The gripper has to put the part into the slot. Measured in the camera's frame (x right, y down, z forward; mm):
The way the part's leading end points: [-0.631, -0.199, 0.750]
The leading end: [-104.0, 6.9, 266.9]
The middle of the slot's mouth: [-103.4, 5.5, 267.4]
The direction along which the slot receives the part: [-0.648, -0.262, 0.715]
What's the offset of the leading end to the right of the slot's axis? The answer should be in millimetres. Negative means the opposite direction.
-1.1
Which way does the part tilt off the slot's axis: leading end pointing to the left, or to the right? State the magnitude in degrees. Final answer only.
1° right
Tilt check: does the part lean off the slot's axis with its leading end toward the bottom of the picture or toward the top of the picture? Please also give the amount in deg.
4° down
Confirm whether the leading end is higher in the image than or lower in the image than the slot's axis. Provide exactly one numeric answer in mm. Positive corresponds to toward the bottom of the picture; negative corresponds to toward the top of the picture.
1.1
